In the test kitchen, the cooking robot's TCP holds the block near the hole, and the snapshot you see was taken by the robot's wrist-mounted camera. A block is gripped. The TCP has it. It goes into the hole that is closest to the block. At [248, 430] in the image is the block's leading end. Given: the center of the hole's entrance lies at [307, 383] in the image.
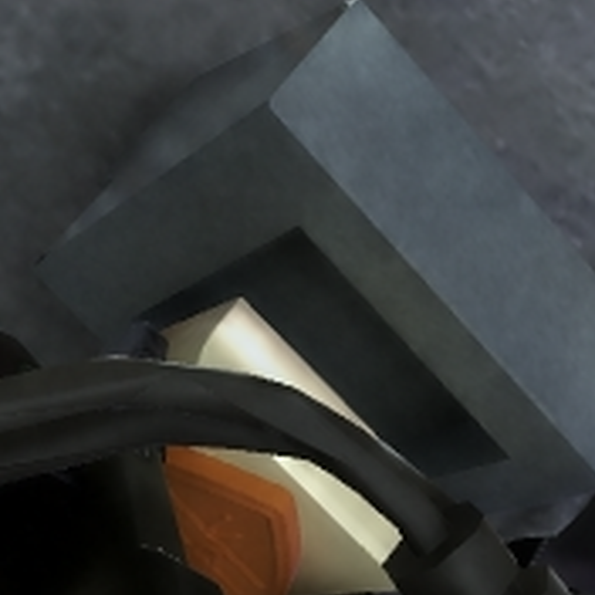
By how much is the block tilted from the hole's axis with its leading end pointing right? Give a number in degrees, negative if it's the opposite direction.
-4.0

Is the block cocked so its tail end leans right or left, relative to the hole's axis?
Right

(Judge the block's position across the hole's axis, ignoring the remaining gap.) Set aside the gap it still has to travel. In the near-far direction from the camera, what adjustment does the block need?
Move it nearer the camera.

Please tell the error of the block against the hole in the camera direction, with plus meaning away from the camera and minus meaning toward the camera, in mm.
+12.0 mm

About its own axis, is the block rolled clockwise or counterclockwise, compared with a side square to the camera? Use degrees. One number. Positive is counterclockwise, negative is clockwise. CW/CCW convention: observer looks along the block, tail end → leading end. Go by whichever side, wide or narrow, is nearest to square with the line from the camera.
-26.8

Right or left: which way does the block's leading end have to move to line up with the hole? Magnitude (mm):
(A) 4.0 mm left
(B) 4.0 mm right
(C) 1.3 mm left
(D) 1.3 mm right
B

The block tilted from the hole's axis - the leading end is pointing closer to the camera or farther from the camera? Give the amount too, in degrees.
Closer, 0.5°

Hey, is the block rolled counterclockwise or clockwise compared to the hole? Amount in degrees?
Clockwise, 3.2°
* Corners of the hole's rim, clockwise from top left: [130, 318], [298, 225], [511, 458], [313, 509]
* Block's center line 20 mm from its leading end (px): [198, 521]
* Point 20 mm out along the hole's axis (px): [252, 468]
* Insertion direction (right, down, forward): [0.48, -0.60, 0.64]
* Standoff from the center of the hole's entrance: 7.1 mm
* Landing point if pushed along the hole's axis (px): [267, 402]
